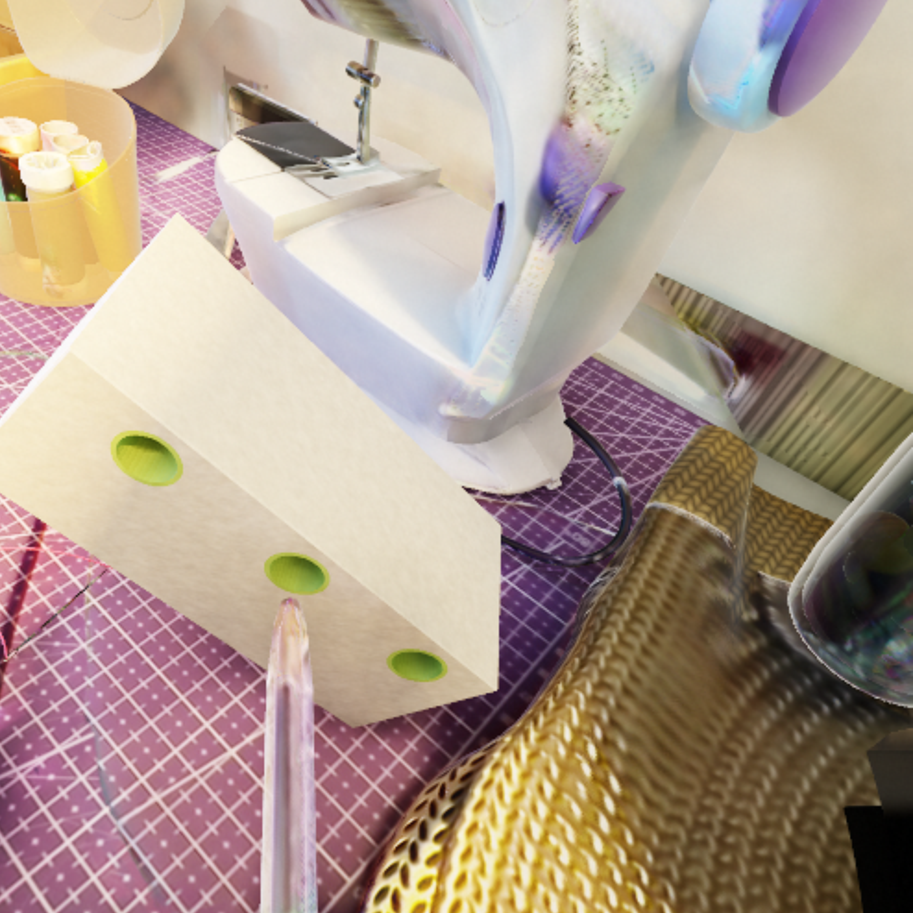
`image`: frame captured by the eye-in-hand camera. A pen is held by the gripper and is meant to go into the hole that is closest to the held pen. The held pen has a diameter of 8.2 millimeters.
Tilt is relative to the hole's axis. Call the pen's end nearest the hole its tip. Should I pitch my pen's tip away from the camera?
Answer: Yes.

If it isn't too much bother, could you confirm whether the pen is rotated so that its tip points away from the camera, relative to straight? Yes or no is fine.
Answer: No

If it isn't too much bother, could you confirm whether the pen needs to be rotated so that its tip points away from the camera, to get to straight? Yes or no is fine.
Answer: Yes

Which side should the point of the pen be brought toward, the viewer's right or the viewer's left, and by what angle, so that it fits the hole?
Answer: The viewer's right, 13°

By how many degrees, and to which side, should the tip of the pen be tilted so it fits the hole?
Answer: 13° to the right

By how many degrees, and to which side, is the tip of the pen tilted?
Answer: 13° to the left
